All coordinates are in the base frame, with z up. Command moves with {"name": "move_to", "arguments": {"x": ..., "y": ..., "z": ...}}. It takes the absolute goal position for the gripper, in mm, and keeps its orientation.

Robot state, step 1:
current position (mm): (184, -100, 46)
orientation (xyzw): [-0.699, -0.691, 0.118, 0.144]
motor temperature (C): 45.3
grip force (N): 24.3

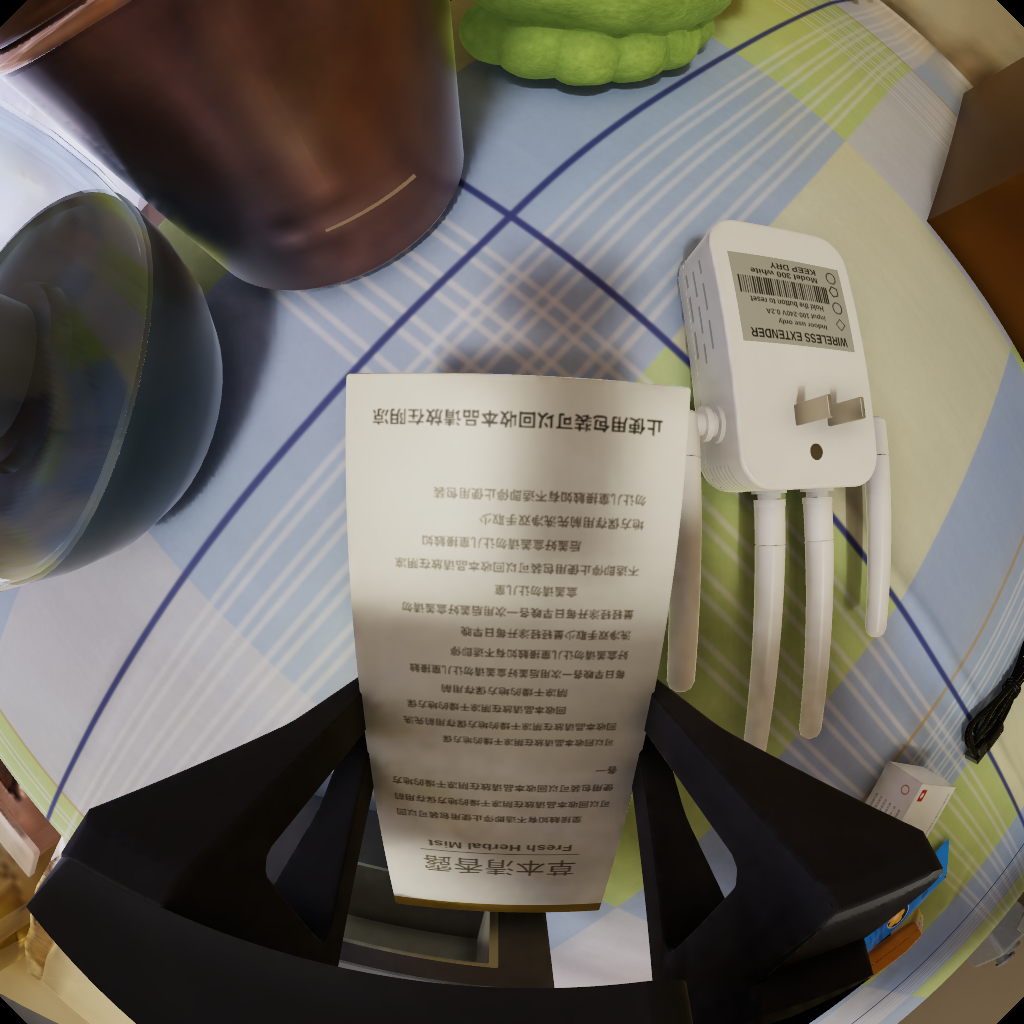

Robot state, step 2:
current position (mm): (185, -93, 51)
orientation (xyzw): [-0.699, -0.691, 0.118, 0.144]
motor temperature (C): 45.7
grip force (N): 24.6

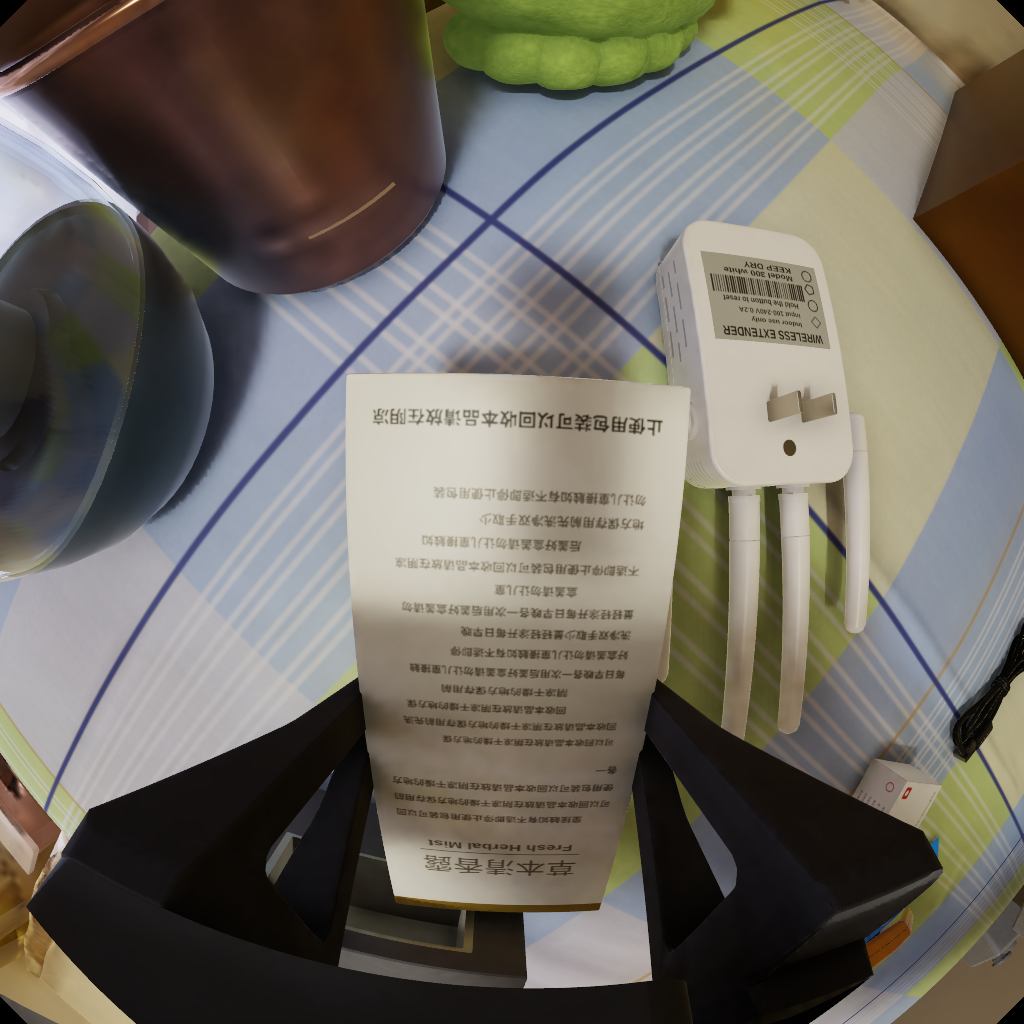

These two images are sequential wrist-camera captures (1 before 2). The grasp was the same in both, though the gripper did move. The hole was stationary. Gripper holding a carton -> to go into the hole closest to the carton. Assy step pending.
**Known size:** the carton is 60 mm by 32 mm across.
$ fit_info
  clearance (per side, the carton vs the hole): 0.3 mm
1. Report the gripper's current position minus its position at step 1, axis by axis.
(1, 7, 5)
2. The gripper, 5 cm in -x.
{"name": "move_to", "arguments": {"x": 135, "y": -93, "z": 51}}
